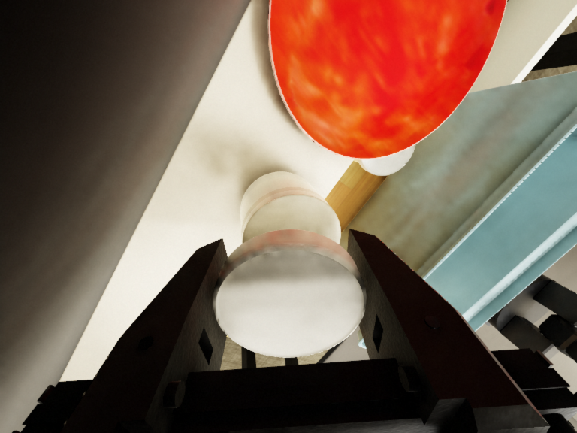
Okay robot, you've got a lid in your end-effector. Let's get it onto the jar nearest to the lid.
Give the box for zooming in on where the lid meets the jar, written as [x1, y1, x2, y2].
[150, 100, 420, 370]
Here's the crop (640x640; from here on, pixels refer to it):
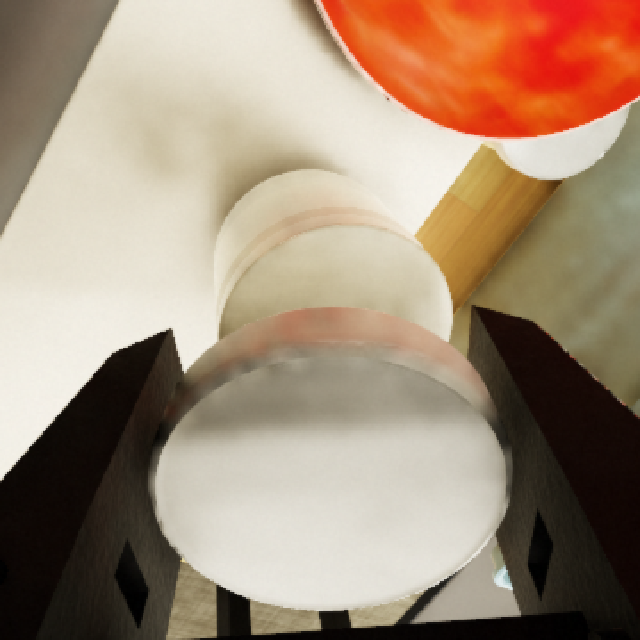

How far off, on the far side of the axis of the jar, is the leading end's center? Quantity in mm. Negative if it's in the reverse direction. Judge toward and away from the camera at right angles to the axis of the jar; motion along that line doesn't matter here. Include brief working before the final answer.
Leading end at [330, 448], jar at [340, 337]
Gap along the axis ≈ 18.1 mm
Pushed straight on, it lands at [308, 372]
Its miss has a component of 21.5 px further from the camera
Scale that way ≈ 5.01 px/mm
Offset = 21.5 / 5.01 = 4.3 mm
Final answer: 4.3
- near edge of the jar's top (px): [305, 230]
